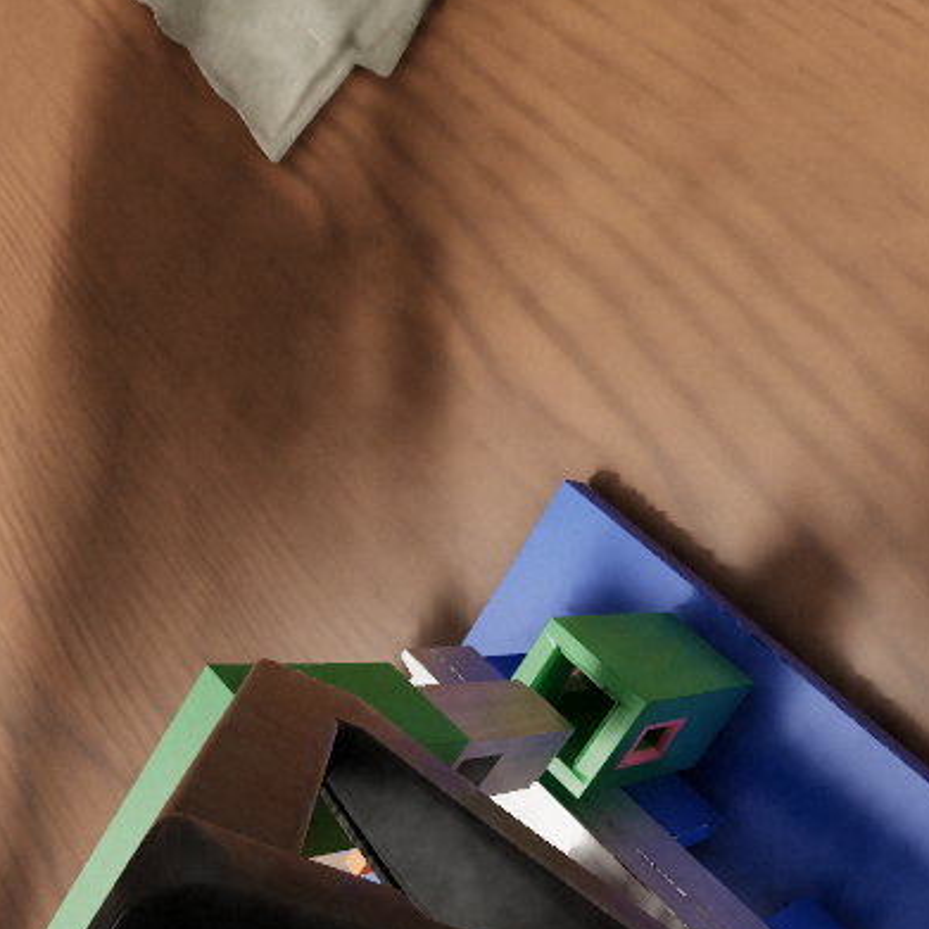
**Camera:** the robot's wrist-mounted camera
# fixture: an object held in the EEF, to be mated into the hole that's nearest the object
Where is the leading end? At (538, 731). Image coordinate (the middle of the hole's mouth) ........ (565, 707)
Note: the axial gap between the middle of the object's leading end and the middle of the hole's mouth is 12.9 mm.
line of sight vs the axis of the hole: 31.9°
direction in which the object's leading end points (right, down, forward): [0.55, 0.14, 0.82]
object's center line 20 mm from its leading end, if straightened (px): (473, 743)
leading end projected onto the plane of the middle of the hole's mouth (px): (575, 725)
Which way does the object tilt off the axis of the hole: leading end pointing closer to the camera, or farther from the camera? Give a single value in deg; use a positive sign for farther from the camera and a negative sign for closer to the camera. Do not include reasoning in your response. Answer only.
5.5
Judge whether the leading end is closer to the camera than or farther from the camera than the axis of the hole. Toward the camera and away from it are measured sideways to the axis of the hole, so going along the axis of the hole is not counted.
closer
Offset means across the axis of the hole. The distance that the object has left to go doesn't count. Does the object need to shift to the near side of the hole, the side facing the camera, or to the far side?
far
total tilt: 5.6°
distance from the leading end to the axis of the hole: 4.0 mm
